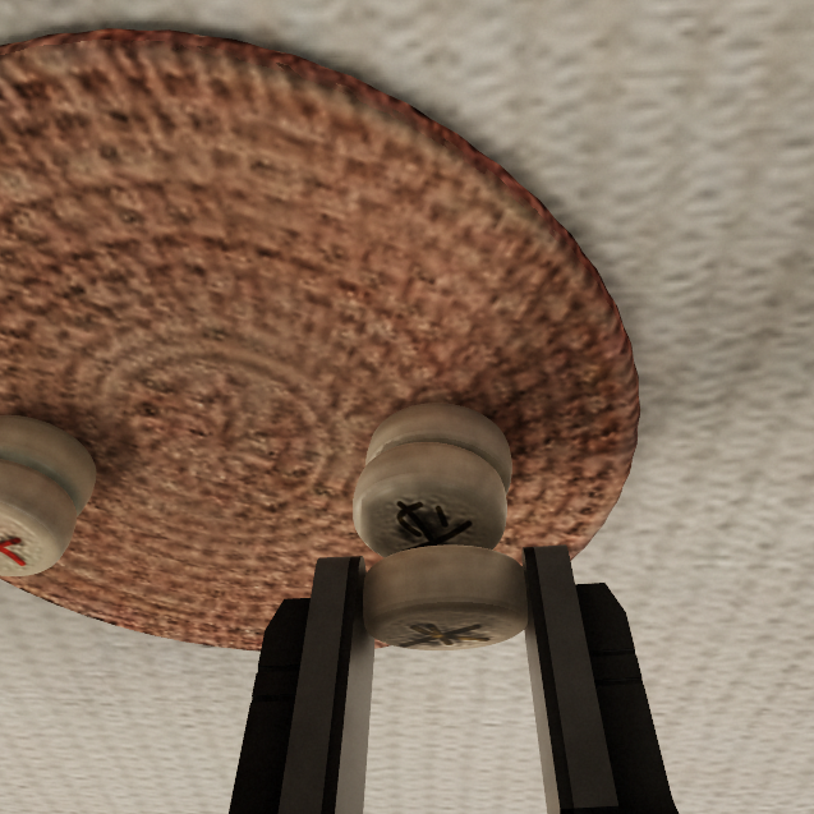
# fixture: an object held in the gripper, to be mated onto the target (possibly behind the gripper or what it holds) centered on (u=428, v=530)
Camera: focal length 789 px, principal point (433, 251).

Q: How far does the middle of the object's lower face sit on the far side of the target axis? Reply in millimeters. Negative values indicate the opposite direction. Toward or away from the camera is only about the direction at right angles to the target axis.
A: 0
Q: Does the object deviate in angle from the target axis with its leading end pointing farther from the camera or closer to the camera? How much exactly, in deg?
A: closer, 12.7 deg
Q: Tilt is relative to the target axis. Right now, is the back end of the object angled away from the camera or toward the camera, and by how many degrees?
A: Away from the camera, 12.7 degrees
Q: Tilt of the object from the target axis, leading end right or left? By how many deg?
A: left, 4.6 deg
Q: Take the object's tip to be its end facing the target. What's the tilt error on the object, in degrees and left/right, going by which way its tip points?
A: 4.6° left
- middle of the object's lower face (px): (444, 571)
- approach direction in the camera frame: [0.05, -0.59, 0.80]
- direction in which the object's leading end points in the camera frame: [-0.02, -0.76, 0.65]
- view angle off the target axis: 55.9 deg
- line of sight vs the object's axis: 71.3 deg
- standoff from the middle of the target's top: 7 mm
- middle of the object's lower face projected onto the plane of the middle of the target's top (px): (446, 532)
